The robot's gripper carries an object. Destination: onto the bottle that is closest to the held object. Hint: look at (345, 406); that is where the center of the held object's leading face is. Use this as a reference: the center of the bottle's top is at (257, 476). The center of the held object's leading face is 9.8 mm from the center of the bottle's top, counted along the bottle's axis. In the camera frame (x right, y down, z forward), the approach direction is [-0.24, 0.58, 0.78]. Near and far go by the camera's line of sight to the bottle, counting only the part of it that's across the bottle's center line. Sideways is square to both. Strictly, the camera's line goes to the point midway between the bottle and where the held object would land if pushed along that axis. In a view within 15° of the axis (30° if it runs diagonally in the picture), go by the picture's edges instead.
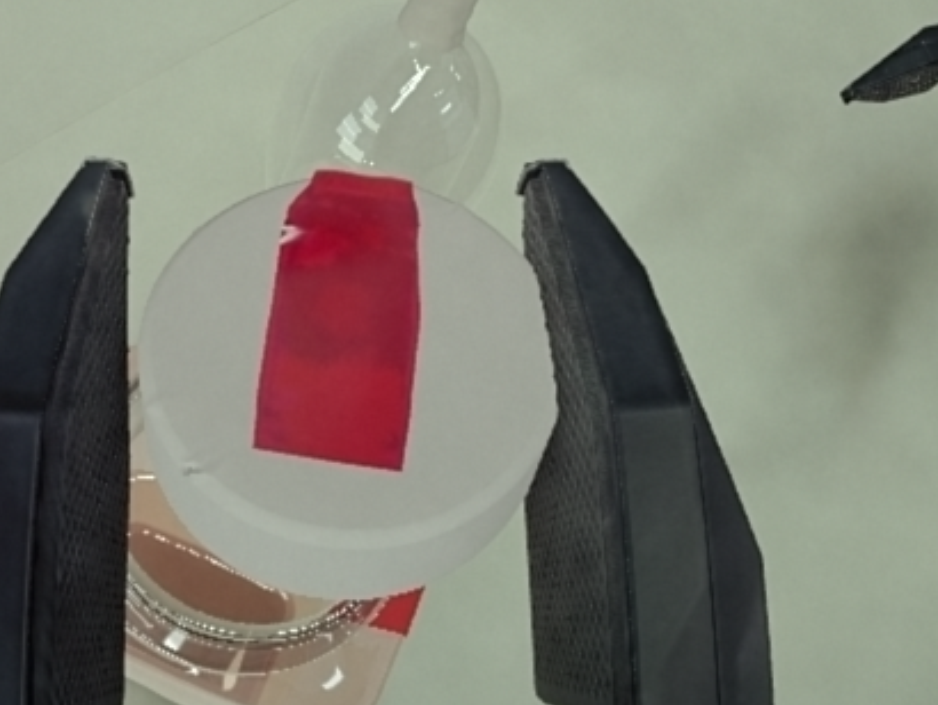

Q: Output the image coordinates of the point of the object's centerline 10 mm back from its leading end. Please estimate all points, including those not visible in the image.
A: (351, 359)

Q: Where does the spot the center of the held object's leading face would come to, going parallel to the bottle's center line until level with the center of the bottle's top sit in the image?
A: (326, 436)

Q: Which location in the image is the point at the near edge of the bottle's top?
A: (171, 615)

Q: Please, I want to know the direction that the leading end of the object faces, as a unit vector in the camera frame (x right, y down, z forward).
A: [-0.06, 0.66, 0.75]

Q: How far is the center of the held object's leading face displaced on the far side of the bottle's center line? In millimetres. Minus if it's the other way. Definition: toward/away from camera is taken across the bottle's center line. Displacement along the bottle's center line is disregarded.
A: 8.1

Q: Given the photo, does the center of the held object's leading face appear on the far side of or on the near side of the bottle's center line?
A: Far side

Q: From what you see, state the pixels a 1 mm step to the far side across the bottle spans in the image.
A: 8.8

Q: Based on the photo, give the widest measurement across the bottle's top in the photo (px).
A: 330 px

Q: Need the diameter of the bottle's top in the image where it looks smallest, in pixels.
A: 304 px

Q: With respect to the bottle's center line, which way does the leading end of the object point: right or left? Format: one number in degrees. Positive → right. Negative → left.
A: 11

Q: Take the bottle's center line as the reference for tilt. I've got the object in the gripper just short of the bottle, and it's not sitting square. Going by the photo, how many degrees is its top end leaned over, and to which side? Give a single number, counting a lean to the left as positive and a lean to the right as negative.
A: 11°

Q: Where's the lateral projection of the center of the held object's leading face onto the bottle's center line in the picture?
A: (271, 450)
